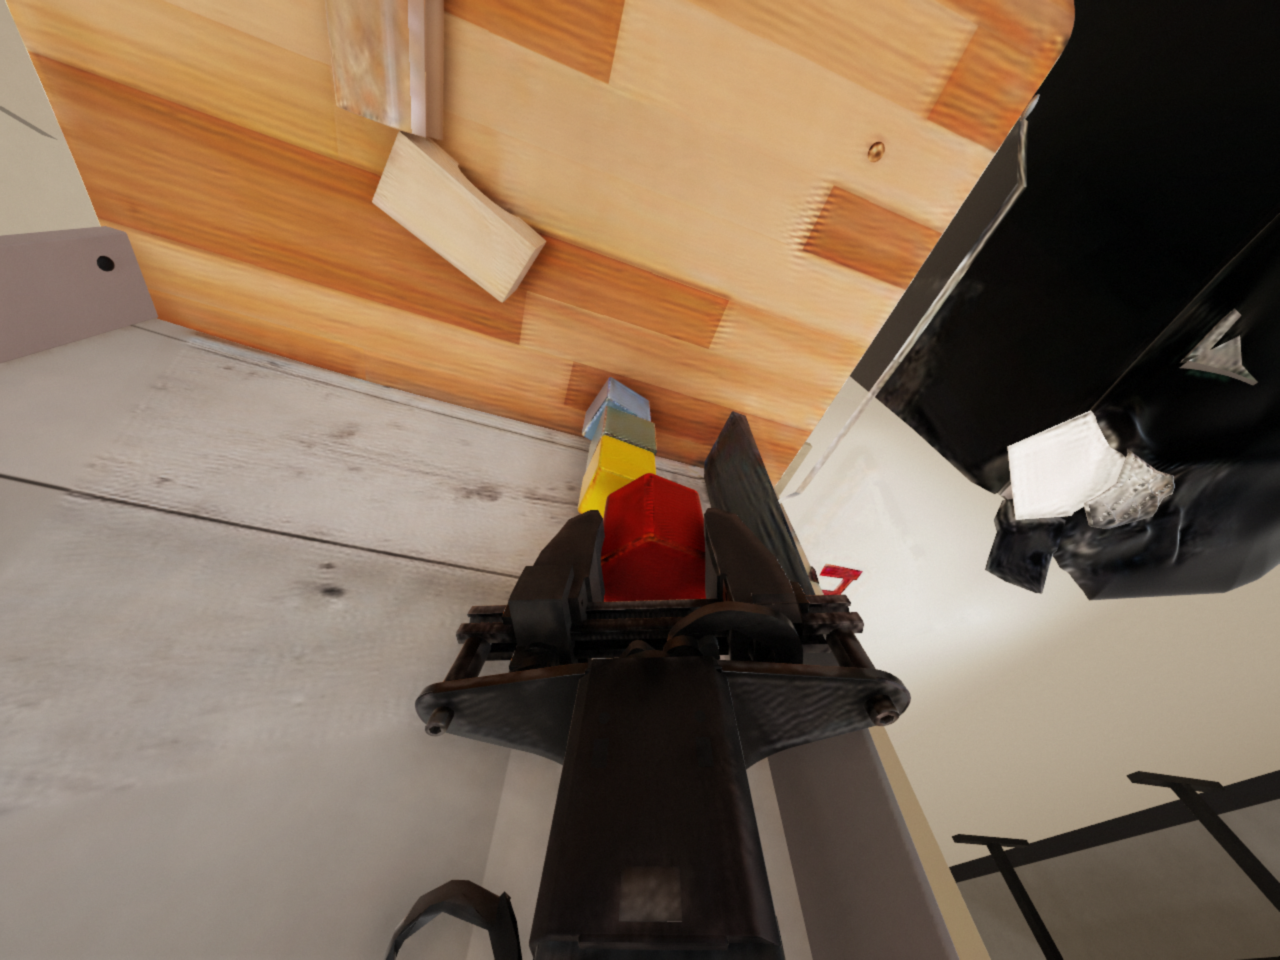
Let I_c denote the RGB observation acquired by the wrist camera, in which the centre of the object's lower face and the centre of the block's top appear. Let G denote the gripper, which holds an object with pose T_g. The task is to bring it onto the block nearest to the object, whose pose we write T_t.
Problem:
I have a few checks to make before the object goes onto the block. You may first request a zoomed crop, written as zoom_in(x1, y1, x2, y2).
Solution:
zoom_in(510, 360, 790, 640)
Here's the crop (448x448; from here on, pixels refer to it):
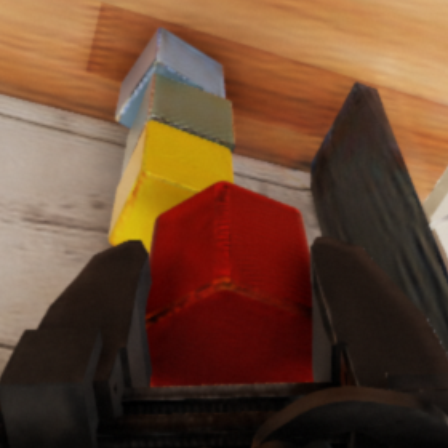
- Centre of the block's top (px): [169, 225]
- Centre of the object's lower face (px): [230, 248]
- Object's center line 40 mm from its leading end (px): [232, 360]
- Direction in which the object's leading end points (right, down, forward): [0.02, -0.51, 0.86]
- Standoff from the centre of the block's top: 17.3 mm
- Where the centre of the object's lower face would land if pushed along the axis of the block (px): [227, 207]
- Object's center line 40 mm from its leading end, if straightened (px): [237, 374]
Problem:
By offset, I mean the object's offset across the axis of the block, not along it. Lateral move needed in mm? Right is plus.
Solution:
-16.6 mm
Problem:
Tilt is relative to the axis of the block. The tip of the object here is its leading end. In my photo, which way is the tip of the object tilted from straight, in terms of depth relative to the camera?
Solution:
Away from the camera
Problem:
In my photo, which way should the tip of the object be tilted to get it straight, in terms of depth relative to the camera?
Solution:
Toward the camera
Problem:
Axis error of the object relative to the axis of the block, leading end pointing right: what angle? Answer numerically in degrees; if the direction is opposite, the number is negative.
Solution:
2
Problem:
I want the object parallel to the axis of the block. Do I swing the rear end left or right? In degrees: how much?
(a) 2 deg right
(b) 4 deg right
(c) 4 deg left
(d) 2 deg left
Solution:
a
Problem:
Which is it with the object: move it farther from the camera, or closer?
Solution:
Move it farther from the camera, 6.6 mm.
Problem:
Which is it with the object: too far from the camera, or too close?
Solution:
Too close to the camera, 6.6 mm.
